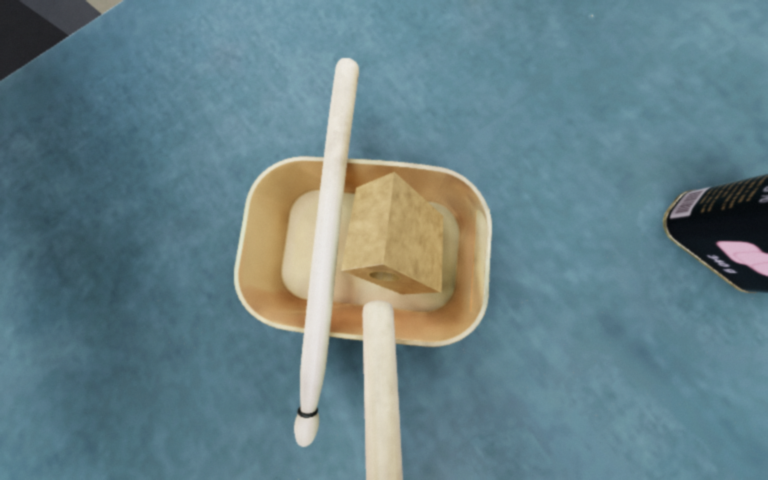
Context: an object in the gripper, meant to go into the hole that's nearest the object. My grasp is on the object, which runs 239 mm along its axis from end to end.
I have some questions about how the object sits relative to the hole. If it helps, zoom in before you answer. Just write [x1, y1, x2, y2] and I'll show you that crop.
[240, 220, 460, 440]
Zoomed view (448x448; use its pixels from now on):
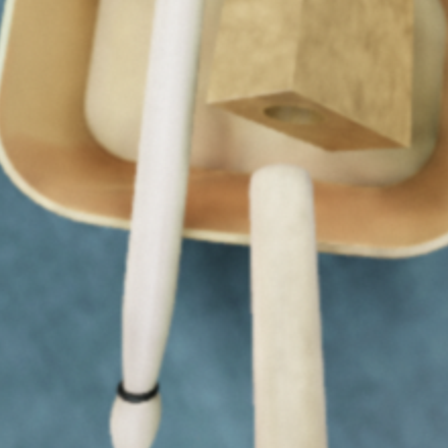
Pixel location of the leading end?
[280, 167]
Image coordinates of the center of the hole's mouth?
[294, 115]
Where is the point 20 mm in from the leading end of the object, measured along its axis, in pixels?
[283, 253]
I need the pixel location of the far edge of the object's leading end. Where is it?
[280, 171]
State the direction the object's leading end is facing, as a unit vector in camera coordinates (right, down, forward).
[-0.04, -0.92, 0.39]
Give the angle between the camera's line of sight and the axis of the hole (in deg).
75°
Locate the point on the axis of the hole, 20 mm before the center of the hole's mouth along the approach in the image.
[285, 188]
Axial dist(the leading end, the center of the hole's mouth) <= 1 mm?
no
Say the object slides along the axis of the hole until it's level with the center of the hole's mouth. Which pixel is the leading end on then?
[287, 104]
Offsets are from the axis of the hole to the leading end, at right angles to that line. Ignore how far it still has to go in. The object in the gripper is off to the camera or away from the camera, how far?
To the camera, 9.6 mm.
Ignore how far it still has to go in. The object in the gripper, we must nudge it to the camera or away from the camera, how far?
Away from the camera, 9.6 mm.
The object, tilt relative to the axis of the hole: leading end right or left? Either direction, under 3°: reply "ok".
left
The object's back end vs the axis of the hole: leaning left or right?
right
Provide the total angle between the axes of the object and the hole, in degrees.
9°
